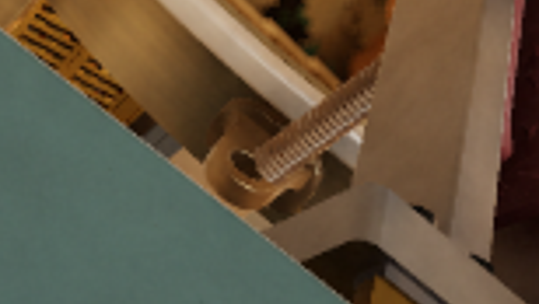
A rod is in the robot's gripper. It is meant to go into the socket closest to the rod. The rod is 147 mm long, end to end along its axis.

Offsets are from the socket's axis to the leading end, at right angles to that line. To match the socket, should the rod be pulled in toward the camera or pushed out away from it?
Pushed out

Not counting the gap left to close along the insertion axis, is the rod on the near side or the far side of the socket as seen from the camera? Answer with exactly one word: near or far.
near

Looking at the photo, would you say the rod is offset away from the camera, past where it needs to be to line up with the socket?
No

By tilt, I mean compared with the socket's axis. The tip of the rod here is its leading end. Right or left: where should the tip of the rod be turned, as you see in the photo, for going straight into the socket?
right

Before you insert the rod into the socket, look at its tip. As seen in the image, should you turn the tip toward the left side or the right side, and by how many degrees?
The right side, 14.9 degrees
